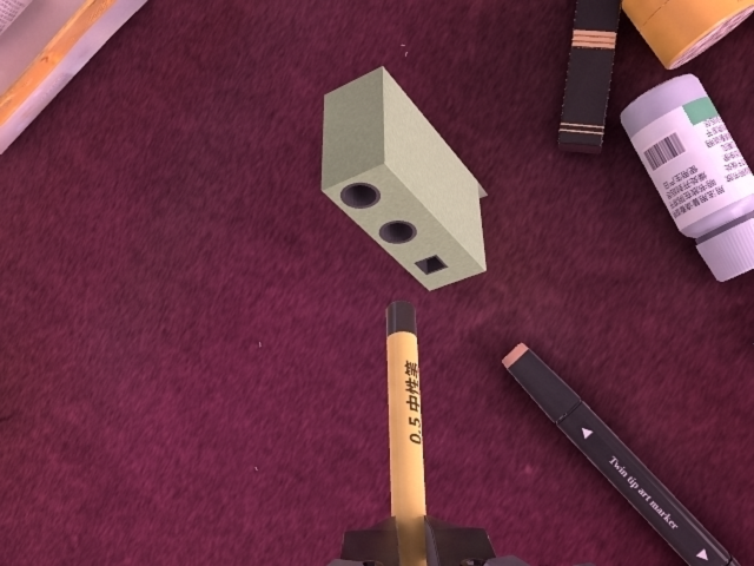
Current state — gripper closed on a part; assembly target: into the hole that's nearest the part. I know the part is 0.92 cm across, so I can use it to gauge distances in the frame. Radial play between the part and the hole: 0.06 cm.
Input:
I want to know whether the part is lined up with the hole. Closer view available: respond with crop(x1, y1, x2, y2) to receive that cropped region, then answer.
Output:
crop(260, 160, 510, 410)
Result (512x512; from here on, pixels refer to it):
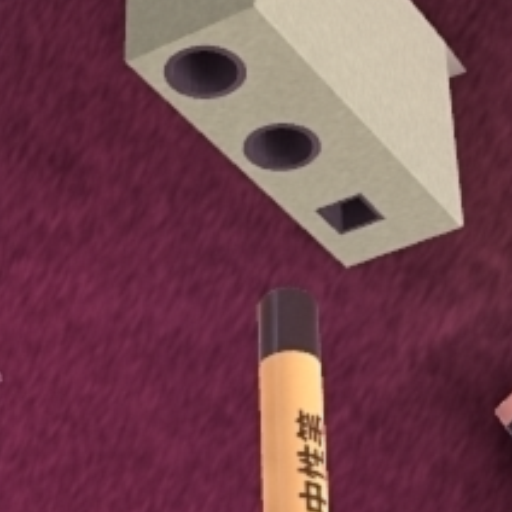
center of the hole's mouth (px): (281, 147)
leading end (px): (287, 300)
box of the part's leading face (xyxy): [258, 284, 316, 317]
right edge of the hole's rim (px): (313, 146)
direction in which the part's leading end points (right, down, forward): [-0.02, -0.81, 0.58]
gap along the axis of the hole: 32.8 mm
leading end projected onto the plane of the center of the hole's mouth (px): (282, 132)
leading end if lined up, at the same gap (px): (287, 315)
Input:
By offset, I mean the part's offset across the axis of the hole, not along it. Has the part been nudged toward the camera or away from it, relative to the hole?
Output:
Toward it
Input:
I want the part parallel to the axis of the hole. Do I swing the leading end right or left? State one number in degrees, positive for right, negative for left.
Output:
0.3
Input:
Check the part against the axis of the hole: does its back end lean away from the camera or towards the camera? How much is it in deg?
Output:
1.5 degrees towards
